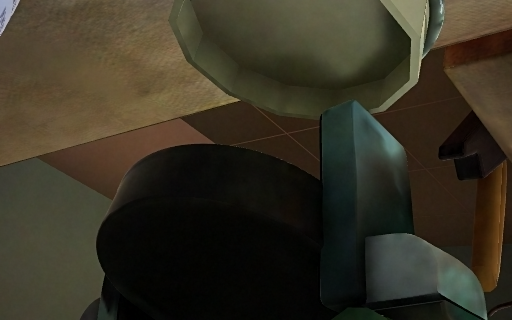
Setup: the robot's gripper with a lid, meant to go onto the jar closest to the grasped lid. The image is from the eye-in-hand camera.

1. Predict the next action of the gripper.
Swing the lid's tail end 16° away from the camera, pivoting on its leading end. Shift the lid 29 mm toward the camera. Then push it straight on.
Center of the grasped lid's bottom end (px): (238, 234)
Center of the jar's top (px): (290, 51)
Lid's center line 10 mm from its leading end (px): (225, 277)
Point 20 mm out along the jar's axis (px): (262, 150)
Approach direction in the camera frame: [0.25, -0.86, 0.44]
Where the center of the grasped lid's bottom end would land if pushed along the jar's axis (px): (268, 129)
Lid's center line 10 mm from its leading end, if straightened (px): (224, 283)
